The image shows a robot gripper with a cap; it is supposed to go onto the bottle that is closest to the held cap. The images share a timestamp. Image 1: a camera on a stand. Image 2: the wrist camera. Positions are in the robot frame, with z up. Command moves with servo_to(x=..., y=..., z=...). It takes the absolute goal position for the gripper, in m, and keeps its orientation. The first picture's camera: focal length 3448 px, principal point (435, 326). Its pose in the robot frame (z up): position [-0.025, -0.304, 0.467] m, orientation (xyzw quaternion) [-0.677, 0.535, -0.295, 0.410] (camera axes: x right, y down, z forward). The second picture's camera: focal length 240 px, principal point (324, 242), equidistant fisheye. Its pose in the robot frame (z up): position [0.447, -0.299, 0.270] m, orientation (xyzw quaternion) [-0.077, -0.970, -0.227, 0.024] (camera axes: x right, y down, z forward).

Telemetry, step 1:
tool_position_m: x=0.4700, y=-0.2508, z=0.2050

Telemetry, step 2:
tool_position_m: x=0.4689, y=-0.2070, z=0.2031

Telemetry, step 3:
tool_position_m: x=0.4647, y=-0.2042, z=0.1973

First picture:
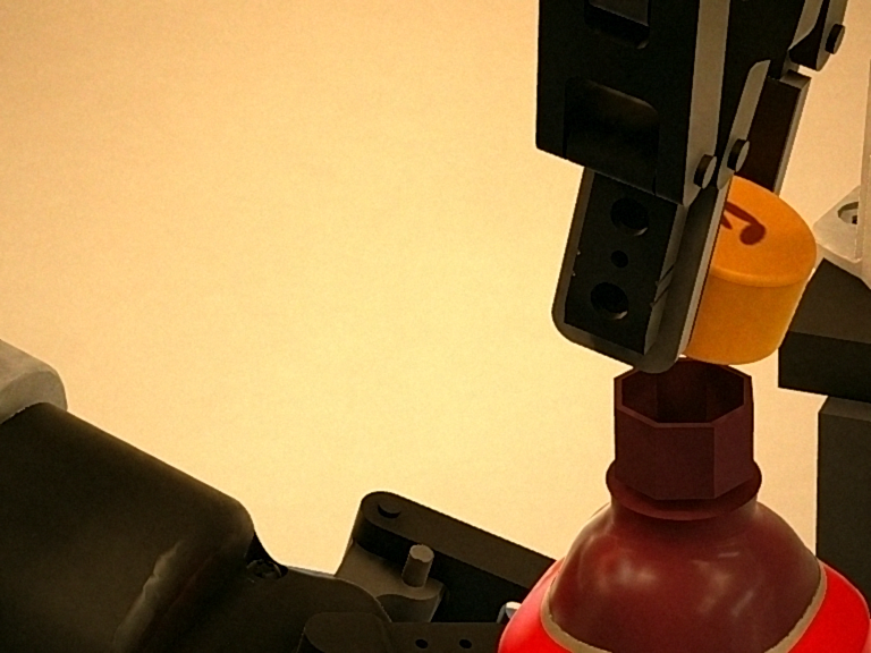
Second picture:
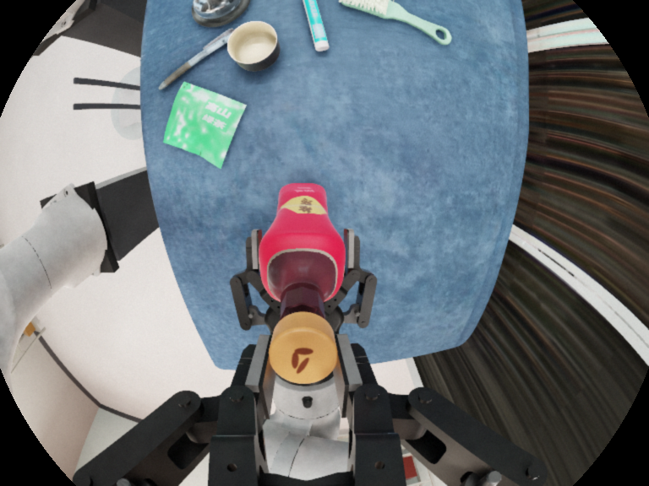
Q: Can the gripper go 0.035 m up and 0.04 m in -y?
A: servo_to(x=0.4647, y=-0.2442, z=0.2323)
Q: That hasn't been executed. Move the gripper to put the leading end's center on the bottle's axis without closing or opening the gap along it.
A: servo_to(x=0.4654, y=-0.2018, z=0.1973)
